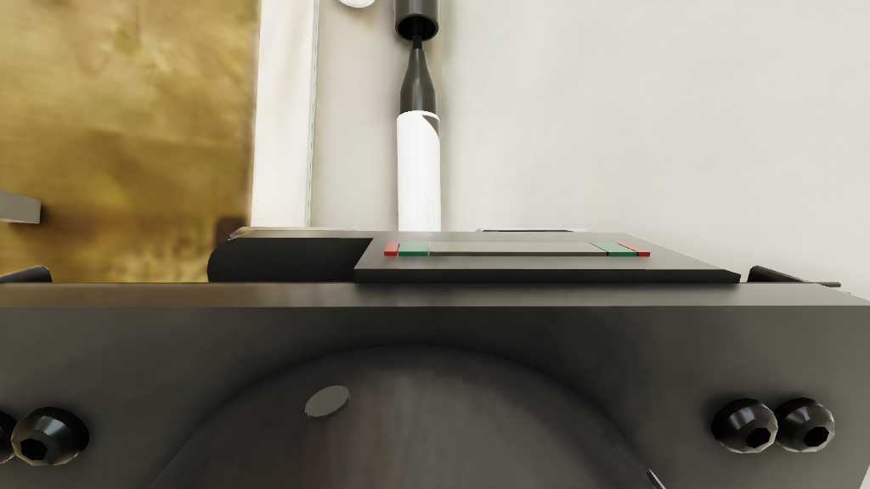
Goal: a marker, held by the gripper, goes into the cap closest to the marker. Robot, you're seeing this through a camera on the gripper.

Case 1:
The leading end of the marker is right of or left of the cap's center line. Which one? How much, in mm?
0.0 mm

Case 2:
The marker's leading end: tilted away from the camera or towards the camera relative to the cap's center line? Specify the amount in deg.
1.1° away

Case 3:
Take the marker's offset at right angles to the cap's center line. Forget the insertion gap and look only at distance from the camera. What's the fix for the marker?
Move it toward the camera.
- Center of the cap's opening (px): (416, 28)
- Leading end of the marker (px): (417, 35)
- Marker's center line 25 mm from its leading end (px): (417, 95)
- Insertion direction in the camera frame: [-0.01, -1.00, -0.01]
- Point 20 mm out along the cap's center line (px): (417, 79)
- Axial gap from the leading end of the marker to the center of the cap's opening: 0.8 mm
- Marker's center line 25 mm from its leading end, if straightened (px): (417, 96)
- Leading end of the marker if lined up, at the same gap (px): (416, 30)
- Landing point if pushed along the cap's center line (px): (417, 33)
